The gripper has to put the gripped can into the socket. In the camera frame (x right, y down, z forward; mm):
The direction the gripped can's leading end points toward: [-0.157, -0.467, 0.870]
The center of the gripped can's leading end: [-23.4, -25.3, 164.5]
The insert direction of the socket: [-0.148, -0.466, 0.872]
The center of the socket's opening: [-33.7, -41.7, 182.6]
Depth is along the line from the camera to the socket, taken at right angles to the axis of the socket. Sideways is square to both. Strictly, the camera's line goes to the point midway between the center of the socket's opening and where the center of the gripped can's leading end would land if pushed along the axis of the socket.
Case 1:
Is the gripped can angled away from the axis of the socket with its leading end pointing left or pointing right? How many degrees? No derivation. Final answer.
Left, 1°
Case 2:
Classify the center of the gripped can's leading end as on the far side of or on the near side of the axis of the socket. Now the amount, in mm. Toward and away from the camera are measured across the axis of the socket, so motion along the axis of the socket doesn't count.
Far side, 5.5 mm
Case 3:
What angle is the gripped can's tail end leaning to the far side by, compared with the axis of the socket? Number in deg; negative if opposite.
0
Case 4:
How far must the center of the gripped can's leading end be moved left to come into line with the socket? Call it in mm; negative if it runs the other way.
7.1
